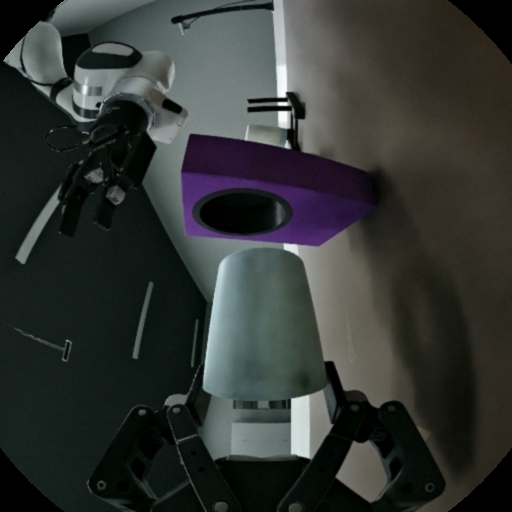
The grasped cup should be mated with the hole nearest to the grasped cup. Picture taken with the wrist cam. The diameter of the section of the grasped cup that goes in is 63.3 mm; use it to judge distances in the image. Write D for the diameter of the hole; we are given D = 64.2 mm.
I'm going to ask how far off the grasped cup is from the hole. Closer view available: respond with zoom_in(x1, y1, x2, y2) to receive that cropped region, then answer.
zoom_in(120, 150, 400, 430)
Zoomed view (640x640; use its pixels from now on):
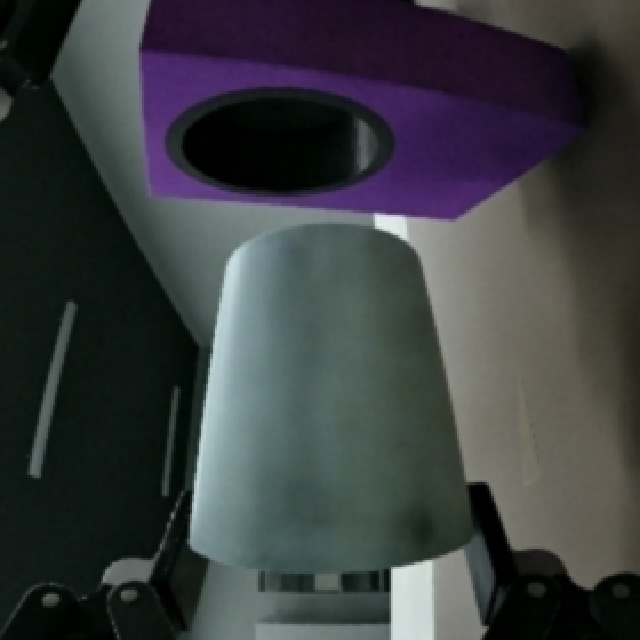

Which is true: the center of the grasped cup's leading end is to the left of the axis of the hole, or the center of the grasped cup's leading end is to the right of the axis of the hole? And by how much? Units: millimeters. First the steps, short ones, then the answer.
Leading end at (323, 256), hole at (279, 152)
Gap along the axis ≈ 35.7 mm
Pushed straight in, it lands at (321, 151)
Its miss has a component of 41.3 px to the right
Scale that way ≈ 3.06 px/mm
Offset = 41.3 / 3.06 = 13.5 mm
So: Right, 13.5 mm

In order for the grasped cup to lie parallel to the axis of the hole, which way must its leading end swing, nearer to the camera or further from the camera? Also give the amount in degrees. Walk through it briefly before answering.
If it were straight, the grasped cup would be seen about 74° from end-on
It's seen about 69° from end-on
Its rear end leans 74 - 69 = 5° nearer to the camera, so its leading end points further from the camera
So: Nearer, 5°

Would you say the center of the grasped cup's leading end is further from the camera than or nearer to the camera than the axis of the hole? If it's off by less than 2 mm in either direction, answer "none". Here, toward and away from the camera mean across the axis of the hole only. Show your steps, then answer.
Leading end at (323, 256), hole at (279, 152)
Gap along the axis ≈ 35.7 mm
Pushed straight in, it lands at (321, 151)
Its miss has a component of 0.9 px nearer to the camera
Scale that way ≈ 1.42 px/mm
Offset = 0.9 / 1.42 = 0.6 mm
So: none
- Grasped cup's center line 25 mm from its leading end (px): (326, 337)
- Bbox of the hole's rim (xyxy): [181, 98, 377, 191]
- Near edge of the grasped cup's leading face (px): (327, 218)
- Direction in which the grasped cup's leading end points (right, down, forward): [-0.02, -0.92, 0.39]
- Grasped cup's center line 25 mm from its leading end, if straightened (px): (325, 339)
